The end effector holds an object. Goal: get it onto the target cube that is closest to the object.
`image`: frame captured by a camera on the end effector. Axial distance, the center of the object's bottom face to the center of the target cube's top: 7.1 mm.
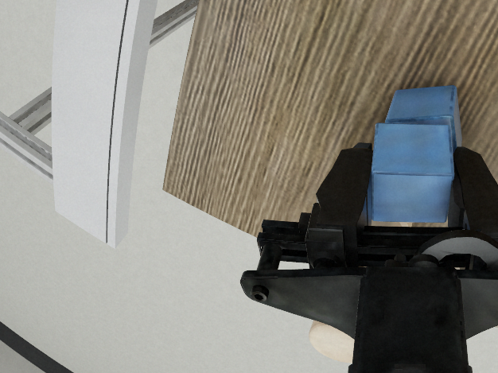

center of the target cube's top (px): [423, 149]
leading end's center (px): [411, 149]
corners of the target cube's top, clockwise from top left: [383, 120], [453, 115], [460, 176], [395, 179]
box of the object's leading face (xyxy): [375, 121, 450, 174]
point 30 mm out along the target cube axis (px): [414, 192]
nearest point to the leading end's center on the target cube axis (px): [421, 158]
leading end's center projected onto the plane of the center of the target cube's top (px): [413, 140]
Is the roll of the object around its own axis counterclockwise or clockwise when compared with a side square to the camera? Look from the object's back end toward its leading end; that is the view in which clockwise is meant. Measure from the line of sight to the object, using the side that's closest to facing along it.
clockwise
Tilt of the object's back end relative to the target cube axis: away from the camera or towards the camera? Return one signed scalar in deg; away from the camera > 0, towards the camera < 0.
10.4
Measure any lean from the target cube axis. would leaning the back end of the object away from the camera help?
no
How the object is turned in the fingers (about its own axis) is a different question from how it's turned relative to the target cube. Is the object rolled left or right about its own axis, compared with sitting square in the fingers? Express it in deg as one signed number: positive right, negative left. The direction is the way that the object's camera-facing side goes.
1.7
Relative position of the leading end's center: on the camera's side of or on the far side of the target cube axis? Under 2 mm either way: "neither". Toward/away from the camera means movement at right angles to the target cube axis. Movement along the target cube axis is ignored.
camera's side
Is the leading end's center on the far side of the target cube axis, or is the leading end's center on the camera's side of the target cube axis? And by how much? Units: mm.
camera's side, 3 mm
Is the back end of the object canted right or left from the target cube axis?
right
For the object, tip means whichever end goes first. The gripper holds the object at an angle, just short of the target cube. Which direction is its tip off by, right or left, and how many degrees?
Left, 8.5 degrees
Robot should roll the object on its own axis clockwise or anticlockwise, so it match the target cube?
anticlockwise
